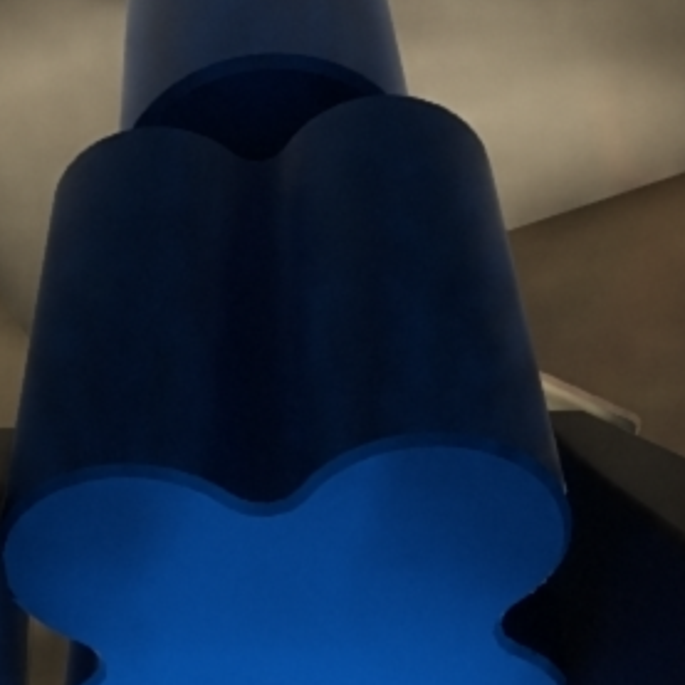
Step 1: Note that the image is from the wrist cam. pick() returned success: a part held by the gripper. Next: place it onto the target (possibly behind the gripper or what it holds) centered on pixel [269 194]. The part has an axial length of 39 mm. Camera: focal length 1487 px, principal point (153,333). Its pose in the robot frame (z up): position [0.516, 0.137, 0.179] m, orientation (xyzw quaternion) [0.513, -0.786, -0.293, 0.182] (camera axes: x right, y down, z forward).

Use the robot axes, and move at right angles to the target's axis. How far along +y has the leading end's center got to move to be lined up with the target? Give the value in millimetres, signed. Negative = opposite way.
+0.3

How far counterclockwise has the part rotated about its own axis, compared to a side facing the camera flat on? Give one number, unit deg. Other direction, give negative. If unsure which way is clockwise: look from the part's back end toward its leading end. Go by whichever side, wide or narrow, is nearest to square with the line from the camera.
+6

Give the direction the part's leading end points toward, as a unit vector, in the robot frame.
[-0.02, -0.02, -1.00]

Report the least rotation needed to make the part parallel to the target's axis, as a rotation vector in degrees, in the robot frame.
[1, -1, 0]

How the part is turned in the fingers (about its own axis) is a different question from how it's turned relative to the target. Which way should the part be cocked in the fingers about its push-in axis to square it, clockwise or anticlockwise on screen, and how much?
clockwise, 9°

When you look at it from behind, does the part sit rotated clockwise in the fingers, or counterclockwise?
counterclockwise

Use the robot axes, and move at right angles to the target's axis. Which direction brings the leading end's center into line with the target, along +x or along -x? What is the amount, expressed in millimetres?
0.7 mm +x

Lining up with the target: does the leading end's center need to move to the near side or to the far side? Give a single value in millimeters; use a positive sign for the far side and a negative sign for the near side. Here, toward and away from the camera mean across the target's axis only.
-0.5

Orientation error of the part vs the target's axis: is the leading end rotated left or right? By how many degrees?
2° right

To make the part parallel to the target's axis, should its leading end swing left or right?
Left

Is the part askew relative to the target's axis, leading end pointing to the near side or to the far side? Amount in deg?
1° to the far side
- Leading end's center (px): (283,286)
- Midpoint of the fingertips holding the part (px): (247,487)
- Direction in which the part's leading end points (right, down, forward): [0.04, -0.64, 0.77]
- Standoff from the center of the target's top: 13.2 mm
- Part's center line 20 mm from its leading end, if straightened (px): (296,448)
